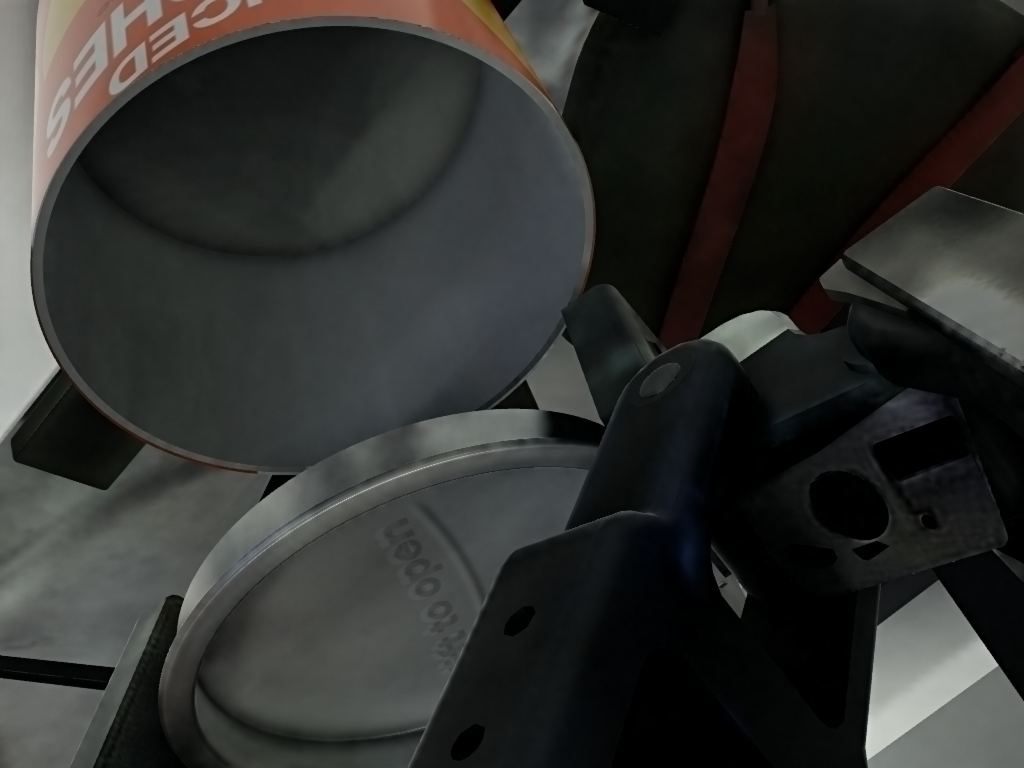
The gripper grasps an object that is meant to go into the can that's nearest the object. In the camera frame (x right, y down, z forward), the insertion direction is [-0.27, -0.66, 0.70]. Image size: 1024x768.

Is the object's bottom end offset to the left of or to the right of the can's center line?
right
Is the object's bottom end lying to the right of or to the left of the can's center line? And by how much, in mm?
2 mm right
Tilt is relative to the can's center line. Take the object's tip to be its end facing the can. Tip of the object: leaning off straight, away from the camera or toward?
Toward
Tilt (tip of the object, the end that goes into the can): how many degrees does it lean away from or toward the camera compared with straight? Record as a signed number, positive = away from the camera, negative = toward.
-2°
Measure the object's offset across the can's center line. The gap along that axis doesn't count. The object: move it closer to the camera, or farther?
Closer
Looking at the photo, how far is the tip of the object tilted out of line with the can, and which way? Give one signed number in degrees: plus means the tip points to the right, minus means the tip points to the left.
-4°
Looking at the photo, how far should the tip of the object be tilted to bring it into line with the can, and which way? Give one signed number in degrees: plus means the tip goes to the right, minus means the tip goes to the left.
4°
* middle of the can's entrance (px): (331, 278)
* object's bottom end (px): (435, 593)
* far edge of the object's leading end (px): (466, 711)
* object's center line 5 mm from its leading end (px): (447, 626)
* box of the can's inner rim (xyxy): [42, 28, 586, 466]
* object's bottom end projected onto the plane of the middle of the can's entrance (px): (394, 452)
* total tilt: 4°
